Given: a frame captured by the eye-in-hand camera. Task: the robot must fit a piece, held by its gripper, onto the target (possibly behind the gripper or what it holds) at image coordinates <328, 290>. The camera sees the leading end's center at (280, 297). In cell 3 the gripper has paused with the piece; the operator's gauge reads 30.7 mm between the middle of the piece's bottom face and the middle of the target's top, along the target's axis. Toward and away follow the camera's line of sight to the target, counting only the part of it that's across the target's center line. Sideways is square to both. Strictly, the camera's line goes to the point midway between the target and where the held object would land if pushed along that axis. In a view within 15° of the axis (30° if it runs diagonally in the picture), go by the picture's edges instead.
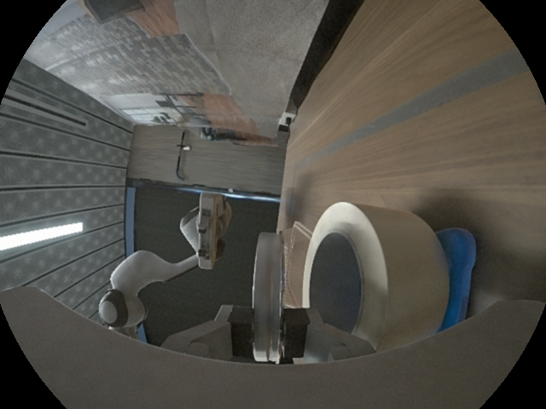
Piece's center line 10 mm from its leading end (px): (264, 296)
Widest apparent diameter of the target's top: 177 px
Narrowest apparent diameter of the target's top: 83 px
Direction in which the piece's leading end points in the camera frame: [1.00, 0.04, 0.01]
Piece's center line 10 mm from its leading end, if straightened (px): (264, 296)
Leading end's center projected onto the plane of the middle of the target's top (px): (324, 297)

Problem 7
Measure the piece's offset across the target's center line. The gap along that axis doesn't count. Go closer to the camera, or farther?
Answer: Closer.

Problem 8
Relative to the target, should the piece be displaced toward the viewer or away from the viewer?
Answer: Toward the viewer

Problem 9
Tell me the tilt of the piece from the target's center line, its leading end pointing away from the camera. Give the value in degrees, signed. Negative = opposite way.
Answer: -8
